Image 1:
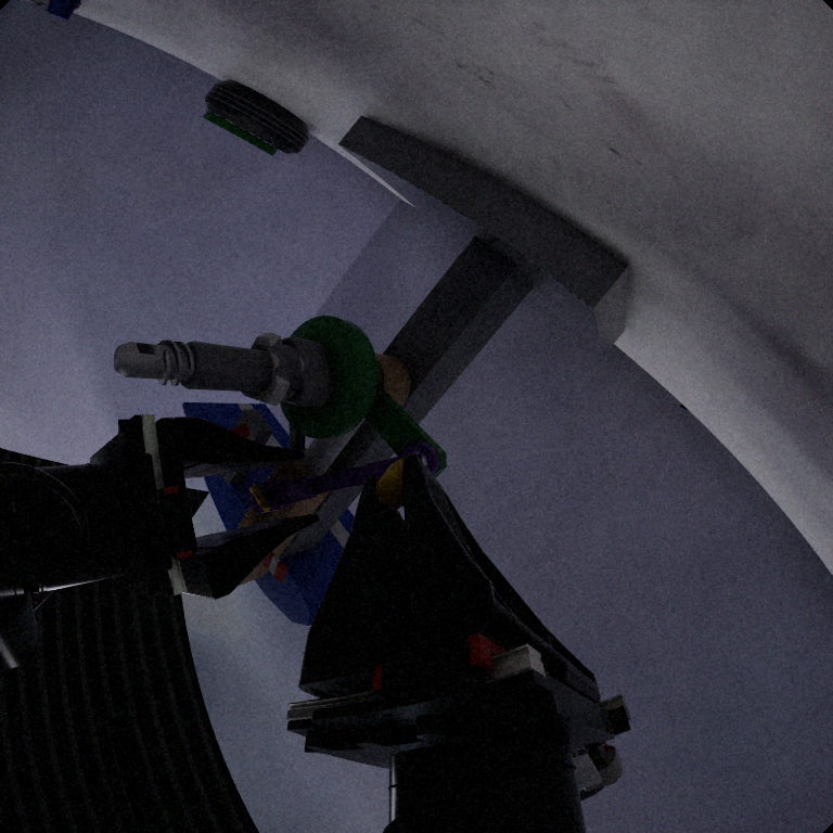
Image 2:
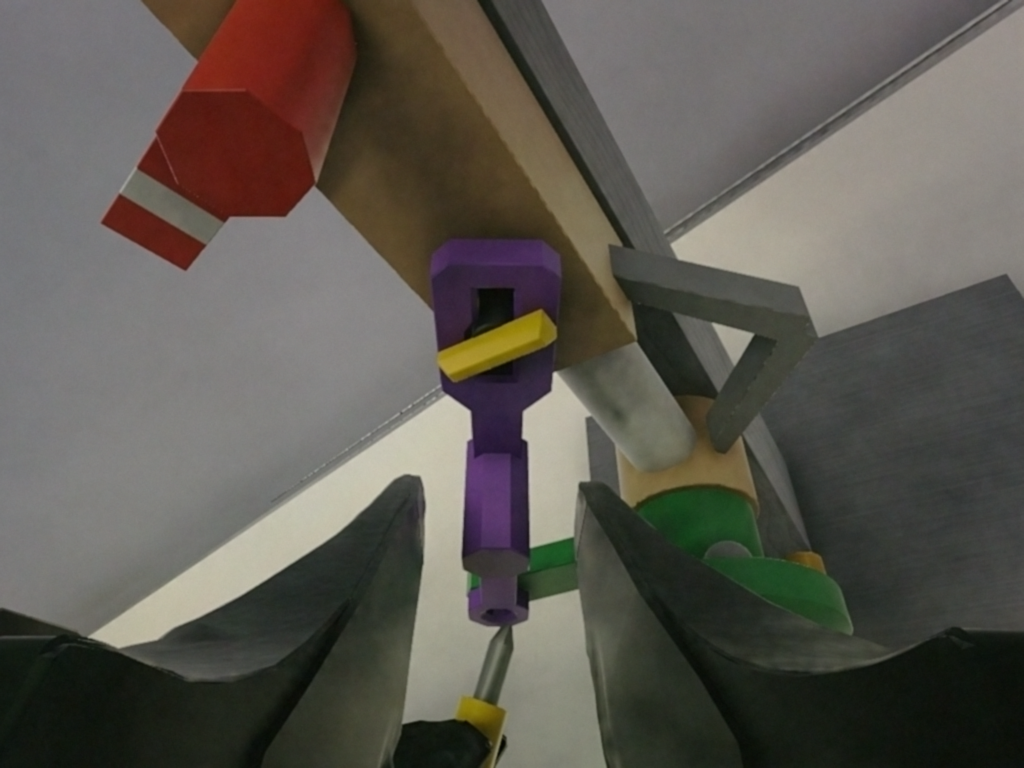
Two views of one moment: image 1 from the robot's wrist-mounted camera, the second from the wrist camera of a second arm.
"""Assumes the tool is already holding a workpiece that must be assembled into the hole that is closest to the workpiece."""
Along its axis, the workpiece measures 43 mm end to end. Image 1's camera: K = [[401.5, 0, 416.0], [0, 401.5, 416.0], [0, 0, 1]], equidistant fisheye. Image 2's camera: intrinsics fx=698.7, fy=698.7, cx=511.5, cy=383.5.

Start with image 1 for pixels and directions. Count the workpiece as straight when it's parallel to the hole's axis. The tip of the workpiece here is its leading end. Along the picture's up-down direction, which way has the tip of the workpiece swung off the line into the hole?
Upward
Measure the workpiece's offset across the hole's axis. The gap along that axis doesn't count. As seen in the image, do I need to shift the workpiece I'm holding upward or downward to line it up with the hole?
downward
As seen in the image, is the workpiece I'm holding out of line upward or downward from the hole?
upward
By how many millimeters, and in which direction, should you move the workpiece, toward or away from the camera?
1.0 mm away from the camera
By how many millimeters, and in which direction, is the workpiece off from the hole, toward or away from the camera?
1.0 mm toward the camera
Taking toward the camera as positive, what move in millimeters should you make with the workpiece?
-1.0 mm
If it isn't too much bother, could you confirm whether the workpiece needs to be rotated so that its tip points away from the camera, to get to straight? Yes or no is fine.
No
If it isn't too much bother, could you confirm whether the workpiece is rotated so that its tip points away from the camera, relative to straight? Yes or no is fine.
Yes
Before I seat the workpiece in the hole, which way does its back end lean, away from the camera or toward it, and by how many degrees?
Toward the camera, by 13 degrees.
